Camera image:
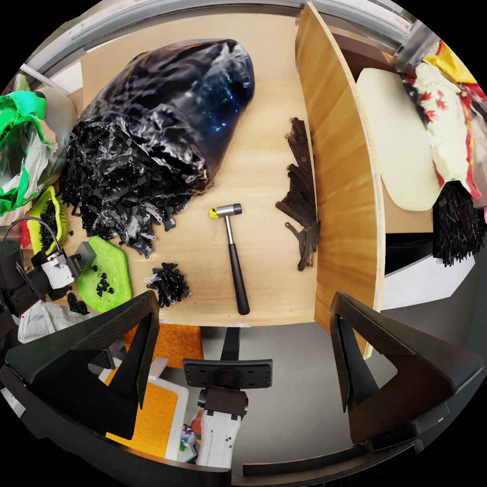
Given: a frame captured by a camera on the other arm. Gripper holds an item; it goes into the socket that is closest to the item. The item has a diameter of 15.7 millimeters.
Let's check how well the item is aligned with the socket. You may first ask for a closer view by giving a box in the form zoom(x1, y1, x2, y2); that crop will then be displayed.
zoom(20, 200, 120, 300)
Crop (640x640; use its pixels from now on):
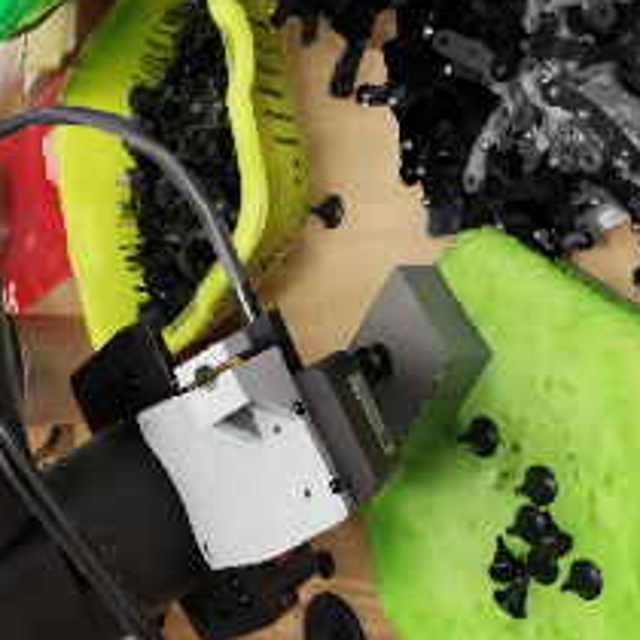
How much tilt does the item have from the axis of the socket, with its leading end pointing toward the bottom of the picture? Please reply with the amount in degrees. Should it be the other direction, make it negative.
-13.4
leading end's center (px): (370, 365)
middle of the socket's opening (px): (378, 364)
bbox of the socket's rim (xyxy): [365, 341, 392, 388]
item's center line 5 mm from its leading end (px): (363, 369)
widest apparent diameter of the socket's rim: 47 px
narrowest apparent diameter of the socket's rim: 27 px
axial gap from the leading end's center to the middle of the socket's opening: 5 mm
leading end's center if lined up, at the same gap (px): (370, 365)
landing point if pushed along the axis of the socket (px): (378, 365)
